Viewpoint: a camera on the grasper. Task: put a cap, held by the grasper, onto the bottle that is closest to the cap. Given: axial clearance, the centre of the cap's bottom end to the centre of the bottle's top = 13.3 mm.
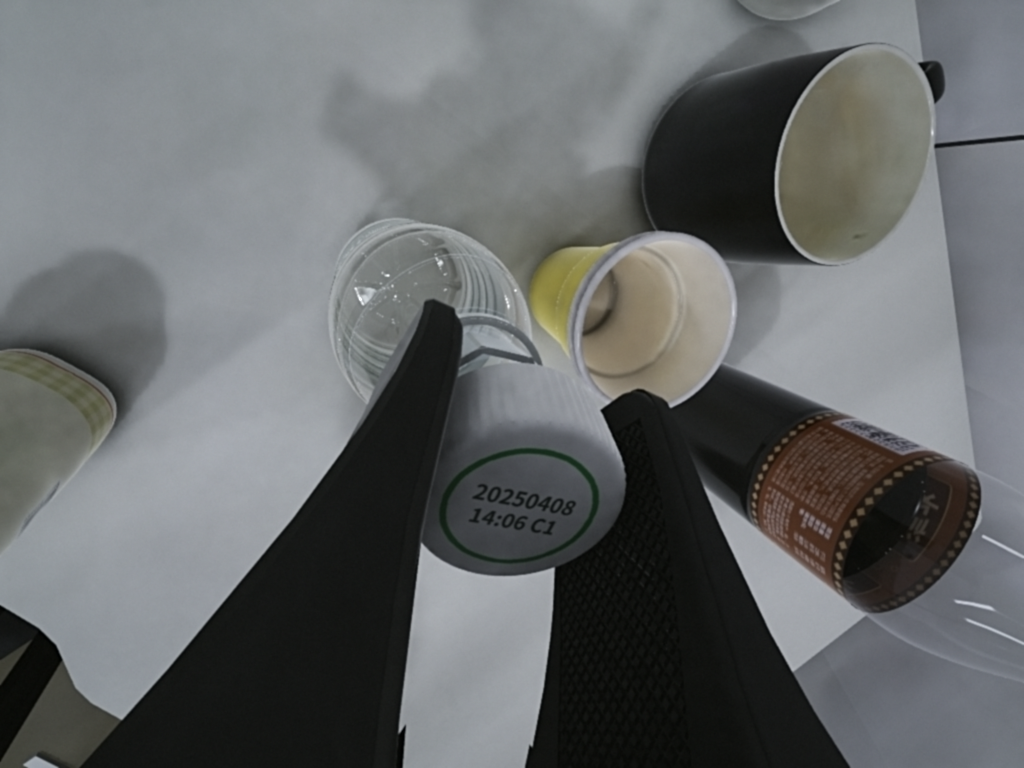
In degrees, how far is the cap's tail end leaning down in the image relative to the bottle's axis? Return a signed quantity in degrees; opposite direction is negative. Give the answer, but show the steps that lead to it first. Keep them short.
Leading end at [508, 444]
10 mm back along its center line: [516, 488]
If it were straight, that would be at [529, 474]
The difference has a component of 13.3 px down in the image
At about 6.07 px/mm, that's 13.3 / 6.07 = 2.2 mm
Its tail end leans asin(2.2 / 10) = 13° that way, so its leading end points up in the image
=> 13
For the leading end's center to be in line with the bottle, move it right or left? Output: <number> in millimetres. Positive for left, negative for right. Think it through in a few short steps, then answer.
Leading end at [508, 444], bottle at [490, 413]
Gap along the axis ≈ 13.3 mm
Pushed straight on, it lands at [487, 413]
Its miss has a component of 3.5 px left
Scale that way ≈ 5.26 px/mm
Offset = 3.5 / 5.26 = 0.7 mm
=> -0.7
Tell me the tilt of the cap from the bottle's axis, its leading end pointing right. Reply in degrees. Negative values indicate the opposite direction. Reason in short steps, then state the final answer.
Leading end at [508, 444]
10 mm back along its center line: [516, 488]
If it were straight, that would be at [529, 474]
The difference has a component of 11.8 px left
At about 6.67 px/mm, that's 11.8 / 6.67 = 1.8 mm
Its tail end leans asin(1.8 / 10) = 10° that way, so its leading end points right
=> 10
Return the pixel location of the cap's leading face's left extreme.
[409, 447]
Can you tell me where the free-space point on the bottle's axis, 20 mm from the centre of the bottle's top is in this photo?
[525, 463]
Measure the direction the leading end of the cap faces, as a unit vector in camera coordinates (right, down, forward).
[-0.12, -0.54, 0.84]
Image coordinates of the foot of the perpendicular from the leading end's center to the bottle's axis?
[512, 444]
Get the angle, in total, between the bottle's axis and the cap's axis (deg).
16
